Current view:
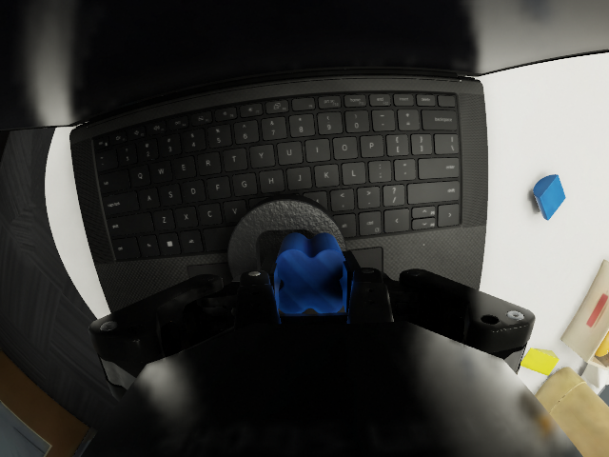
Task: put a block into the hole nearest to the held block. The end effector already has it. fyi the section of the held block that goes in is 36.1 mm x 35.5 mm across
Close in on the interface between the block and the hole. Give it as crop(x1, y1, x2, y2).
crop(220, 190, 390, 360)
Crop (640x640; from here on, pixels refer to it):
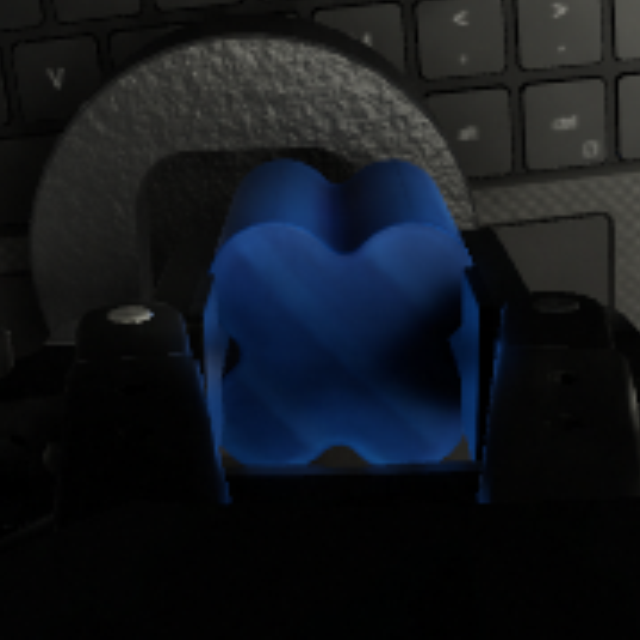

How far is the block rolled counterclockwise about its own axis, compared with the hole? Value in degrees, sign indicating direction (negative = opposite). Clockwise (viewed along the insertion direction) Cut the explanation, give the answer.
-1

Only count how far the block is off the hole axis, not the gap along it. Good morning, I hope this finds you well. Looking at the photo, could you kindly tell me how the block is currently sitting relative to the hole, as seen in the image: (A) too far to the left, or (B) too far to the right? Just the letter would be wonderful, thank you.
B

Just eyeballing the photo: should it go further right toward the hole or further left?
It should go further left.

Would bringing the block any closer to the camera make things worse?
Yes

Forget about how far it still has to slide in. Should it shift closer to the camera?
No
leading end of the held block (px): [336, 263]
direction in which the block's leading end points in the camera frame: [0.00, -0.18, 0.98]
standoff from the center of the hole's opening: 3.9 mm
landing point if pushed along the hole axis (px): [335, 254]
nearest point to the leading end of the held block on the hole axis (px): [252, 271]
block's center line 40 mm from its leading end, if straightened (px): [349, 371]
